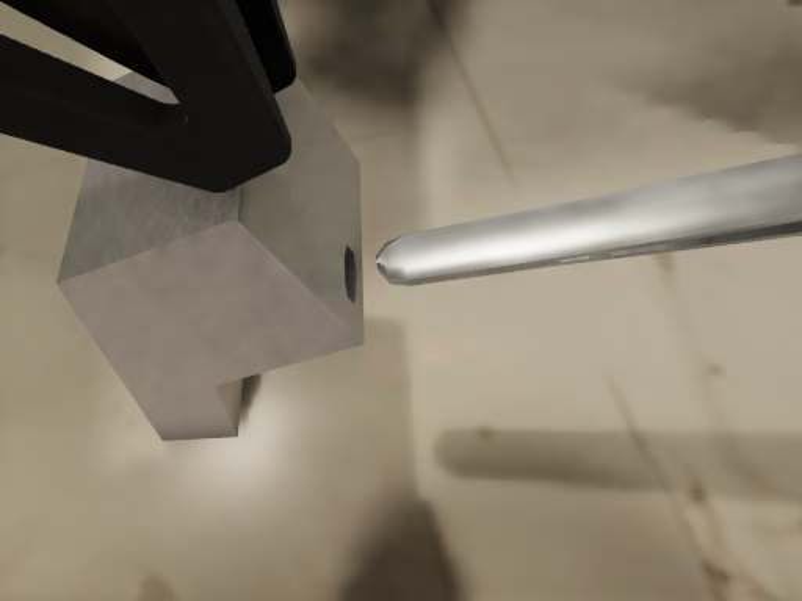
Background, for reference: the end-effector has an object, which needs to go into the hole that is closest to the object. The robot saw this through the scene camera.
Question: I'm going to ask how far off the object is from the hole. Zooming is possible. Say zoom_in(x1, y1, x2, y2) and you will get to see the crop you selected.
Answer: zoom_in(240, 20, 590, 370)
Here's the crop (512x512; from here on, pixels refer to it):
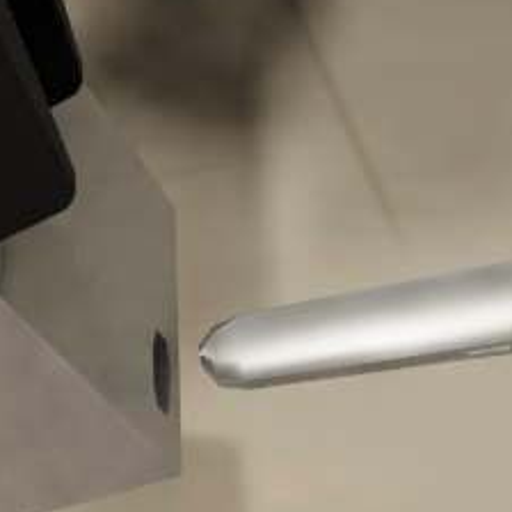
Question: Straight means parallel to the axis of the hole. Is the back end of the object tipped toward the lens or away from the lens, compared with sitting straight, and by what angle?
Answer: Away from the lens, 10°
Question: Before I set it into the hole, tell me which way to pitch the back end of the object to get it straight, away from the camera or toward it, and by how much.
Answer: Toward the camera by 10°
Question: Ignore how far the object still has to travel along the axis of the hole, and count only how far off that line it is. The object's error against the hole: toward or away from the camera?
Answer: Away
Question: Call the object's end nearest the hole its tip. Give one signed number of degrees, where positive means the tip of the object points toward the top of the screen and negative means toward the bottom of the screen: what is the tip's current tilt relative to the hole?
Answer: 8
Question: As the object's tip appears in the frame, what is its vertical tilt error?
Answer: Tip tilted up
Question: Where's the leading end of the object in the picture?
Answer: (202, 358)
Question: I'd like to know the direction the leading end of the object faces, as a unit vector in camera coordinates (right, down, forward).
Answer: [-0.98, 0.16, 0.15]
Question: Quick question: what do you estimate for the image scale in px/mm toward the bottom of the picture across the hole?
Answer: 7.5
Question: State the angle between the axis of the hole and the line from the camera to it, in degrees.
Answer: 68°
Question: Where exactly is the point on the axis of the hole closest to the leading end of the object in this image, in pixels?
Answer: (194, 362)
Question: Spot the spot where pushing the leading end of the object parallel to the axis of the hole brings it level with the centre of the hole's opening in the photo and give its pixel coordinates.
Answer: (170, 368)
